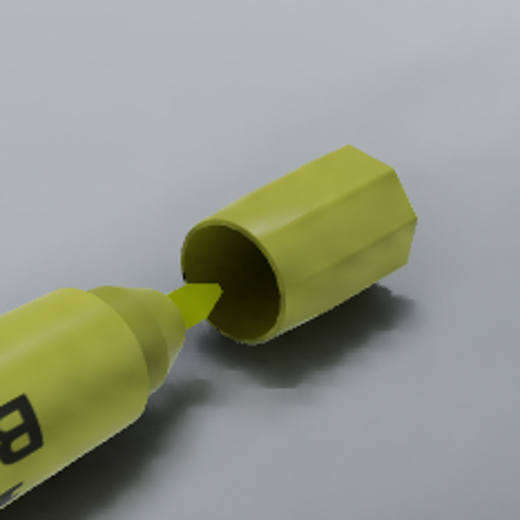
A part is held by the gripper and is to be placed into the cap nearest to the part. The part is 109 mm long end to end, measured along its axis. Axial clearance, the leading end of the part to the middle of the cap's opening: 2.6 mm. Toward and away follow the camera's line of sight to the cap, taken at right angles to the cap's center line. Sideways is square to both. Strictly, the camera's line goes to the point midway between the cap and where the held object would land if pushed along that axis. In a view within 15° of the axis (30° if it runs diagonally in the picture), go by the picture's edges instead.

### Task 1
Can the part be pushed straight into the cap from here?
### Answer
Yes. It's lined up and straight, so guide it straight in.
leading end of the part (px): (210, 292)
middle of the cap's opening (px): (231, 282)
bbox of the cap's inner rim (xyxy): [183, 224, 279, 339]
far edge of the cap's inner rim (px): (195, 302)
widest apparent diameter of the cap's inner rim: 125 px
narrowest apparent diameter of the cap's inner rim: 84 px
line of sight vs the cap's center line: 52.1°
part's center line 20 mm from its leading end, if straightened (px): (56, 377)
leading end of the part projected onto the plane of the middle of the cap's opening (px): (227, 283)
